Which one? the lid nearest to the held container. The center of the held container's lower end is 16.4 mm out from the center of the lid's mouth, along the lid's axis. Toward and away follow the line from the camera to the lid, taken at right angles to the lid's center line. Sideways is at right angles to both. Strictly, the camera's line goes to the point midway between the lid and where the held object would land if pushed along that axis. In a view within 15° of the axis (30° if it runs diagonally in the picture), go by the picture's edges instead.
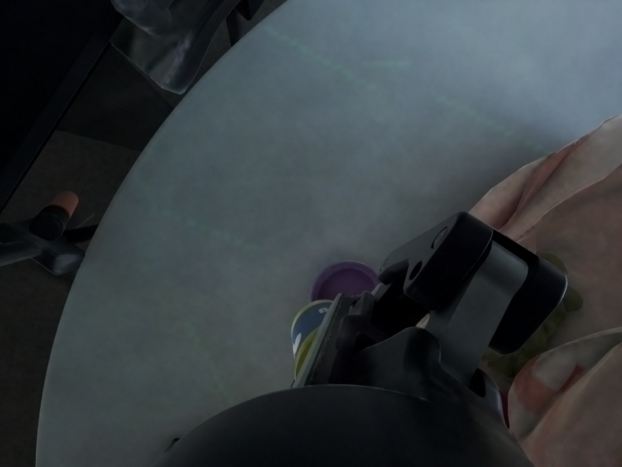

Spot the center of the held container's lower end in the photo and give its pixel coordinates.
(322, 329)
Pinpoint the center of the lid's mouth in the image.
(349, 300)
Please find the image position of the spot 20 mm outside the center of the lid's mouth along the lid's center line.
(357, 311)
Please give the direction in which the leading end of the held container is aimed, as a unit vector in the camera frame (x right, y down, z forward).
[-0.17, -0.13, 0.98]
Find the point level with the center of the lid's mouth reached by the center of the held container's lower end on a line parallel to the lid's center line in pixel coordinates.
(317, 319)
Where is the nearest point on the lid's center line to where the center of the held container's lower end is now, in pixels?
(356, 309)
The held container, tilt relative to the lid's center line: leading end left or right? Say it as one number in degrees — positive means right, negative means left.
-0.9
